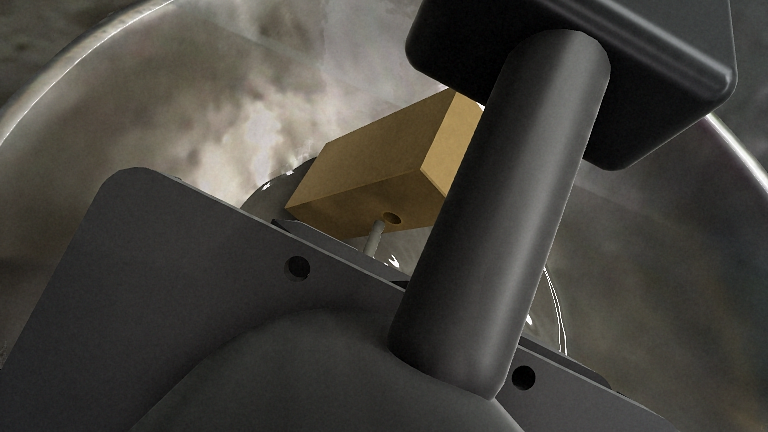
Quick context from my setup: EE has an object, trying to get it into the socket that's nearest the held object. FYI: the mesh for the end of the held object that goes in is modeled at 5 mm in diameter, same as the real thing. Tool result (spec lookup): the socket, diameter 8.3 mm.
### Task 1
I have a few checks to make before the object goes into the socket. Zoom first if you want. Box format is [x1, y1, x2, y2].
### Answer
[340, 190, 440, 290]
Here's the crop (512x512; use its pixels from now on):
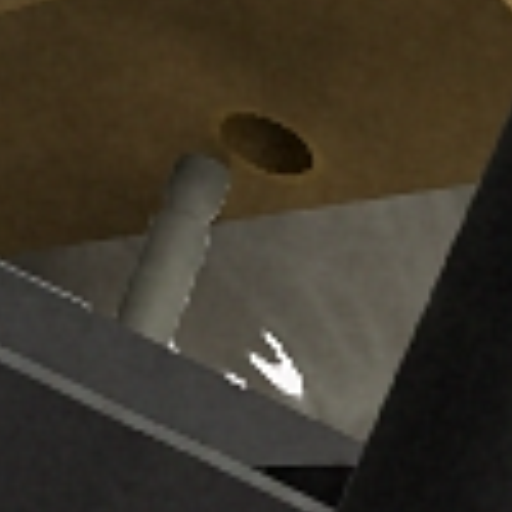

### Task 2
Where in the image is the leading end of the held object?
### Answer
(203, 169)

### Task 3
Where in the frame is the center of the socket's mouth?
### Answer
(266, 144)

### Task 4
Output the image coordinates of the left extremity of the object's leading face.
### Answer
(176, 158)

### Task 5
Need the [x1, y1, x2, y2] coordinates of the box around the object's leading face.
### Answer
[176, 153, 231, 185]

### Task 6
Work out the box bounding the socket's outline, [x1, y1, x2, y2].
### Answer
[220, 113, 312, 175]

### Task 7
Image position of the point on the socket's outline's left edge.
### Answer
(221, 122)

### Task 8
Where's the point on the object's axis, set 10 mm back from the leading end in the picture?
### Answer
(164, 271)

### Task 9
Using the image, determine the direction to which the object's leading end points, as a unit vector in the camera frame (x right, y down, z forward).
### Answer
[0.31, -0.83, 0.47]

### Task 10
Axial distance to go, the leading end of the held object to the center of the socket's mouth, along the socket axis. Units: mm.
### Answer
2.1 mm

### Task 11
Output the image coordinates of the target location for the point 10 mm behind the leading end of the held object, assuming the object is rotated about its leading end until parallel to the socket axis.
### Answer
(155, 265)

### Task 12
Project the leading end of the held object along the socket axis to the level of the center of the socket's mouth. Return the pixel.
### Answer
(213, 149)

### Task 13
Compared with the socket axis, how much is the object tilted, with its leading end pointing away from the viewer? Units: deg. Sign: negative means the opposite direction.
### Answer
-1.3

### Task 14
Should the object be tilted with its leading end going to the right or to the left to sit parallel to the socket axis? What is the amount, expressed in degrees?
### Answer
right, 4.9 deg

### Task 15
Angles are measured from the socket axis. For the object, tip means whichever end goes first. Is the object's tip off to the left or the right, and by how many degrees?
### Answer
The left, 4.9°

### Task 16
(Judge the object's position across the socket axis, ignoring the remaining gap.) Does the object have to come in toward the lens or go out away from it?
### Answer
in

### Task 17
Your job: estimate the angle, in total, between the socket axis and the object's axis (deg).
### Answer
5.1 deg
